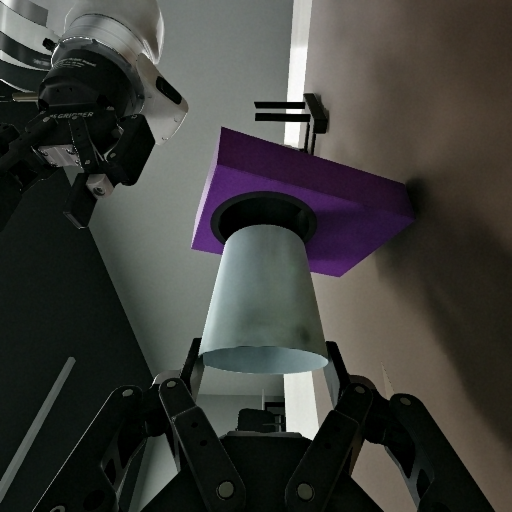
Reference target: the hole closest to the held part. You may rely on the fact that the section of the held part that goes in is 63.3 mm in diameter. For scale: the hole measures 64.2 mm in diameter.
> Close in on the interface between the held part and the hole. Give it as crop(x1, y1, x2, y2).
crop(120, 90, 400, 370)
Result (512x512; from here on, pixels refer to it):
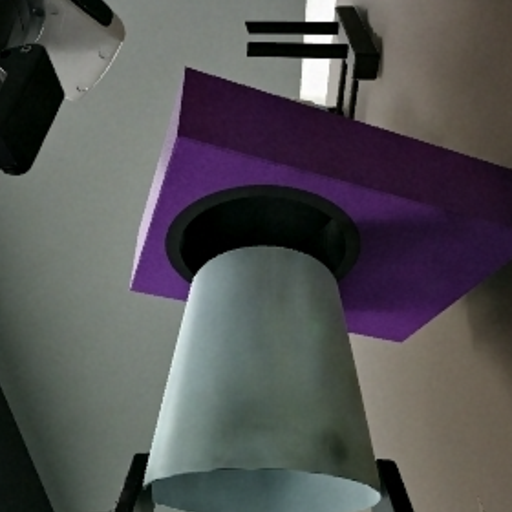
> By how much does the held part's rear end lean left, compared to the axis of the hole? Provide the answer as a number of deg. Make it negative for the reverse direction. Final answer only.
1
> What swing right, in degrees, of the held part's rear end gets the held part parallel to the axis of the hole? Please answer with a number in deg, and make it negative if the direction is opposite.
1
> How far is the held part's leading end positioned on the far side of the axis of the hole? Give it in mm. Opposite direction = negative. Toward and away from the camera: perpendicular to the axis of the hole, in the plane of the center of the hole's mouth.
11
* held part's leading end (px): (264, 283)
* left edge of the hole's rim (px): (180, 253)
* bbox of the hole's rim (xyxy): [179, 196, 345, 296]
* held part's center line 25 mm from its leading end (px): (263, 339)
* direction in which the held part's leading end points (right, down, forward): [0.03, -0.85, 0.52]
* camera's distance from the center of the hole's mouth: 21.2 cm
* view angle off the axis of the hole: 53°
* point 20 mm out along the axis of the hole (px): (262, 296)
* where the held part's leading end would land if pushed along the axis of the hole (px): (264, 269)
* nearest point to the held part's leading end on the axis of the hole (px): (262, 267)
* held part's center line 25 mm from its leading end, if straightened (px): (264, 339)
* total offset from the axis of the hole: 11 mm
